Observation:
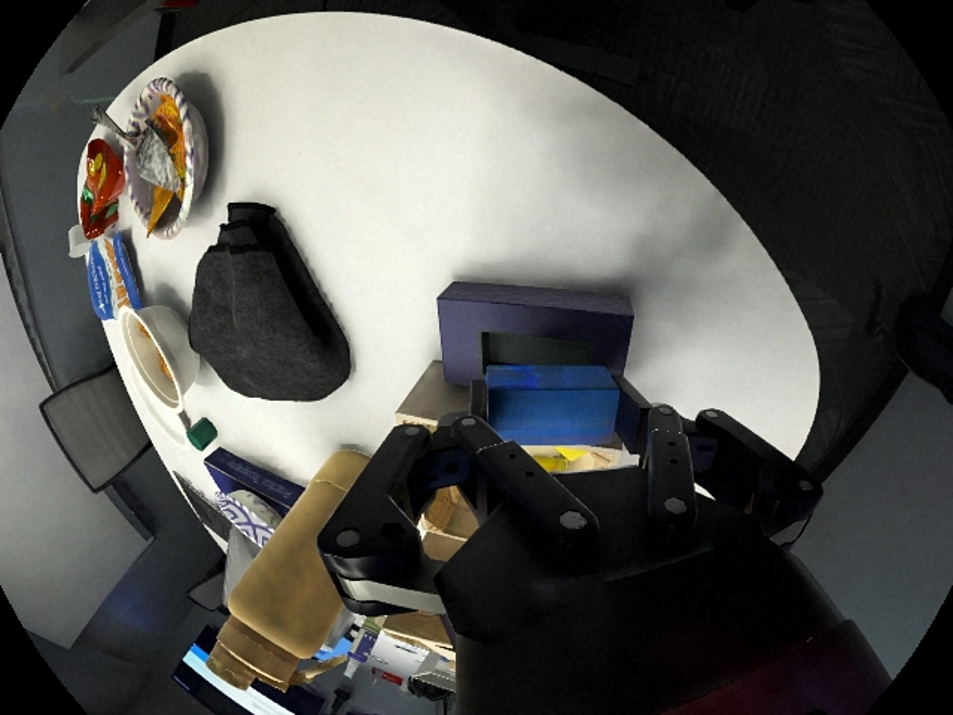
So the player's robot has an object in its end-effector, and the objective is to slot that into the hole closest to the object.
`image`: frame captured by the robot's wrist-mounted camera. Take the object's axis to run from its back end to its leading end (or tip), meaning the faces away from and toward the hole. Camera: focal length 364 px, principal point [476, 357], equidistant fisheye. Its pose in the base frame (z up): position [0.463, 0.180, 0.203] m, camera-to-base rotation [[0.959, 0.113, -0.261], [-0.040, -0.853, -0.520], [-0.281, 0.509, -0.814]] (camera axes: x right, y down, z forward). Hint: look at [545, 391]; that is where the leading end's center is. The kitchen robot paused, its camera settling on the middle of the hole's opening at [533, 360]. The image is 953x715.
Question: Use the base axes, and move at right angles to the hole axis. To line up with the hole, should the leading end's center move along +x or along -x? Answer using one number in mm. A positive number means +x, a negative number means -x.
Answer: -10.7
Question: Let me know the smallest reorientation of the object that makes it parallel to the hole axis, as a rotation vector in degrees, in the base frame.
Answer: [12, -13, 0]
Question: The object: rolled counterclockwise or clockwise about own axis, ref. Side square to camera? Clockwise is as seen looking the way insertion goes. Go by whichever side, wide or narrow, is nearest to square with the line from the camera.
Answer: Clockwise
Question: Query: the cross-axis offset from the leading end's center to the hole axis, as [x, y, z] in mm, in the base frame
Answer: [-10.7, 1.4, 0.0]
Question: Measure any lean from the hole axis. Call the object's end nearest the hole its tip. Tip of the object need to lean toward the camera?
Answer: Yes
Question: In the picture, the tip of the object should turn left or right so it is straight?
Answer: right
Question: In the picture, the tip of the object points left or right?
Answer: left
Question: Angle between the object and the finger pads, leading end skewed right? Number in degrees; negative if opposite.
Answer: +3
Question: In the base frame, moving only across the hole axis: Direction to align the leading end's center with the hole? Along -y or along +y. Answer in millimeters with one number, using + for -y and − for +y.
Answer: -1.4
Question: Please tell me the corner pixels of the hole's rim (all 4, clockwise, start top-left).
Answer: [481, 331], [589, 342], [582, 387], [482, 375]
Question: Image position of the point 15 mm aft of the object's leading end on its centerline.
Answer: [549, 405]
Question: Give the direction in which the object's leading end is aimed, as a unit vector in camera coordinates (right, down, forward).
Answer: [0.06, -0.34, 0.94]
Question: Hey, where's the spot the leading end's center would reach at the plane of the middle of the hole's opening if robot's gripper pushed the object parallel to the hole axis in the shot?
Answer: [551, 364]
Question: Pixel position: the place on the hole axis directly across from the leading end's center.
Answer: [525, 387]
